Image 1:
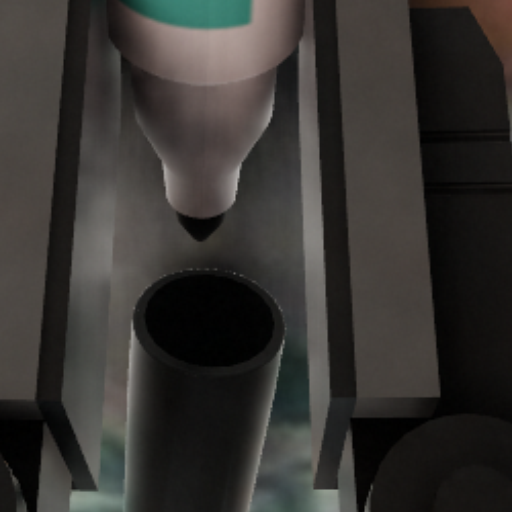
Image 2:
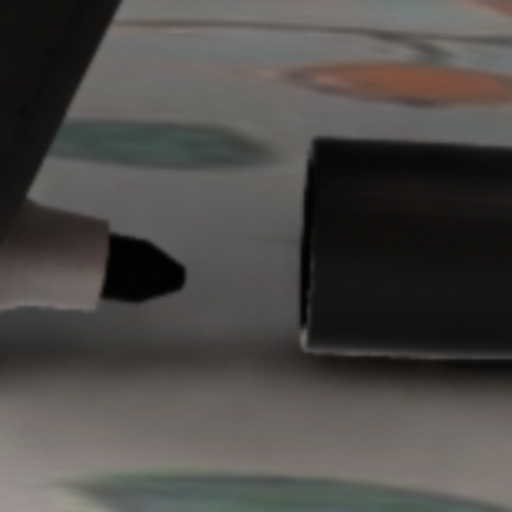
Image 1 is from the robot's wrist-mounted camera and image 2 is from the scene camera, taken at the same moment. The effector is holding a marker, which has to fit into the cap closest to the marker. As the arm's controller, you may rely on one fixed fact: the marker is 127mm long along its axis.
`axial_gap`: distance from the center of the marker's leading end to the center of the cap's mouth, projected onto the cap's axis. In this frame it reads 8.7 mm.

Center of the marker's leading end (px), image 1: (200, 235)
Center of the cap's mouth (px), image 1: (209, 319)
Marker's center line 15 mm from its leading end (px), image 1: (202, 121)
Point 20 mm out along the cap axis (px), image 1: (229, 160)
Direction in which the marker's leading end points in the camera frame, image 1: [-0.01, 0.65, 0.76]
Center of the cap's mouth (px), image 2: (307, 244)
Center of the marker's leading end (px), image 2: (183, 278)
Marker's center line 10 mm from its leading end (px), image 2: (45, 256)
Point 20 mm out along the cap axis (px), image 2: (25, 232)
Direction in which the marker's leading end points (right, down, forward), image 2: [0.98, 0.16, 0.11]
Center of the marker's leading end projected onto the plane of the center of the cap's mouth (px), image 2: (306, 283)
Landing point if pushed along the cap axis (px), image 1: (192, 300)

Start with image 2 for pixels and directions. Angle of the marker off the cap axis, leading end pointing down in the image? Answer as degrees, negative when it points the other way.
6.5

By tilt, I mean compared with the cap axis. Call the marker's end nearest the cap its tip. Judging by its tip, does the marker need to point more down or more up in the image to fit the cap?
up

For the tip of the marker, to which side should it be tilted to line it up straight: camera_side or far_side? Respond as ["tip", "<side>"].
["tip", "camera_side"]

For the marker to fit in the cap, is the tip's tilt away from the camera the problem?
Yes

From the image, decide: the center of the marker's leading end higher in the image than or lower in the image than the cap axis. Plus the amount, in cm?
0.28 cm lower

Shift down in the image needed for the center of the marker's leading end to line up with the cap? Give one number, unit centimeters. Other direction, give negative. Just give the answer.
-0.28

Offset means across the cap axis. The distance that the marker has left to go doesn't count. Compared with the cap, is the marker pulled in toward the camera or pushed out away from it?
Pulled in
